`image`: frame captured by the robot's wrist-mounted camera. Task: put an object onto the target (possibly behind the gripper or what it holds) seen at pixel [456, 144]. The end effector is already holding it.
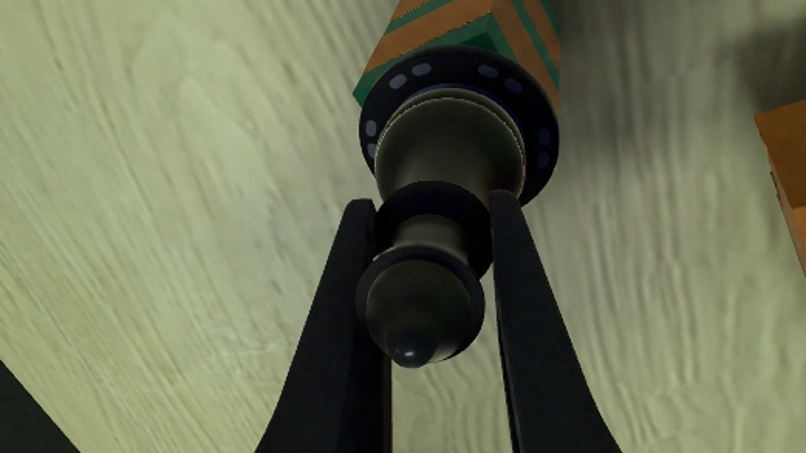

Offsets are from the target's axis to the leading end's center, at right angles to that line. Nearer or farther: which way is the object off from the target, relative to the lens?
Nearer
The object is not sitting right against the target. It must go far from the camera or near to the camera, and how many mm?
Far from the camera, by 1 mm.
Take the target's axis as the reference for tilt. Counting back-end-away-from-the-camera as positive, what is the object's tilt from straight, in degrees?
-17 degrees
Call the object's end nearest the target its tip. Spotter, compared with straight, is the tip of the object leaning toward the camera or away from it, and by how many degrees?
Away from the camera, 17°
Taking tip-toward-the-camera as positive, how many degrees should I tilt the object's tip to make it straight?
17 degrees
